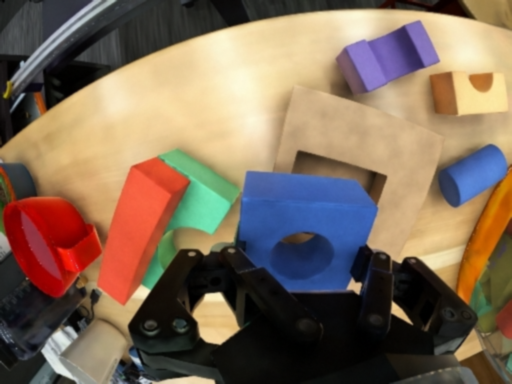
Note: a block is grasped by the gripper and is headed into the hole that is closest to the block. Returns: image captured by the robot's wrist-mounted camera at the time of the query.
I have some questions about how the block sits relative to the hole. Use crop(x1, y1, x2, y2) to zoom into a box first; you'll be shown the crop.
crop(170, 110, 430, 370)
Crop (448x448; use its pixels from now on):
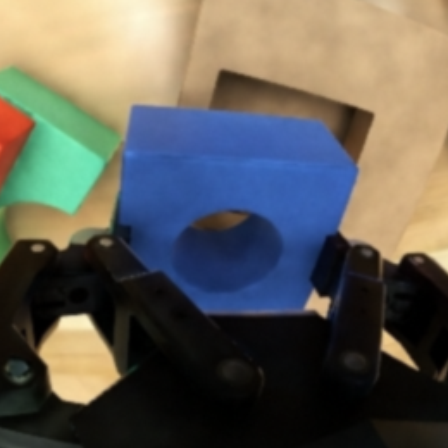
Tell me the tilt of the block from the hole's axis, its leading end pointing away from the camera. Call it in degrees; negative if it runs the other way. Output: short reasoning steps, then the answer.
If it were straight, the block would be seen about 26° from end-on
It's seen about 35° from end-on
Its tail end leans 35 - 26 = 9° away from the camera, so its leading end points toward the camera
Answer: -9
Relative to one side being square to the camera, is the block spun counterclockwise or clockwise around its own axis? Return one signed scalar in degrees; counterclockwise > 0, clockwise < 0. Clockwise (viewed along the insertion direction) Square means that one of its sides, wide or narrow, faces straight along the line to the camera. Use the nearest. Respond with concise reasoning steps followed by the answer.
Across its leading end, its midline runs from (125, 188) to (300, 198)
Square to the camera, that would run from (128, 212) to (303, 175)
So it's rolled about 18° clockwise
Answer: -18
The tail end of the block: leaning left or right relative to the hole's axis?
Right
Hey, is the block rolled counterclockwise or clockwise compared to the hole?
Counterclockwise
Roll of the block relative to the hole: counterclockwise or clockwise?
Counterclockwise
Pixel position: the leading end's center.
(216, 194)
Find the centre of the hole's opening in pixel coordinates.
(276, 169)
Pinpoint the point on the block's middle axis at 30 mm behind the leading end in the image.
(225, 241)
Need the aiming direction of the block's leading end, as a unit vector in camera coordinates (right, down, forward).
[0.02, -0.45, 0.89]
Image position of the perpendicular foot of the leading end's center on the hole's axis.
(284, 189)
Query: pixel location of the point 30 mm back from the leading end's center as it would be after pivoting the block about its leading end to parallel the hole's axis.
(218, 231)
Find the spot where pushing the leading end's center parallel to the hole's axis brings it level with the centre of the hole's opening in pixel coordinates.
(215, 173)
